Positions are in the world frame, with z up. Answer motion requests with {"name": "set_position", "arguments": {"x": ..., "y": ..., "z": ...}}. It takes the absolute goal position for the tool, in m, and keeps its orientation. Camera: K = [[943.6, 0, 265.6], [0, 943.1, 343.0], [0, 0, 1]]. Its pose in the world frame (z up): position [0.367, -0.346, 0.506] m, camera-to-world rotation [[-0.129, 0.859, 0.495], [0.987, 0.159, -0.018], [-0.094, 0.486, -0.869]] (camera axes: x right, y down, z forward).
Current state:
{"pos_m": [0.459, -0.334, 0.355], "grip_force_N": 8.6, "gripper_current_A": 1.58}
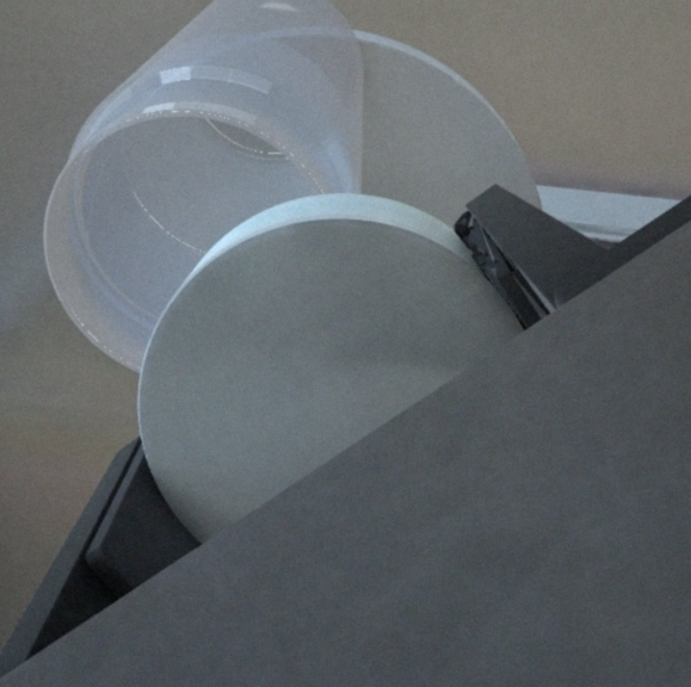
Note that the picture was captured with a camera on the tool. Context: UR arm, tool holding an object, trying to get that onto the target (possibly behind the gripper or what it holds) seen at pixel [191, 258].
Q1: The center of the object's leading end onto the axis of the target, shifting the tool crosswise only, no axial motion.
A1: {"name": "set_position", "arguments": {"x": 0.451, "y": -0.368, "z": 0.355}}
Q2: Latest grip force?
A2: 8.6 N
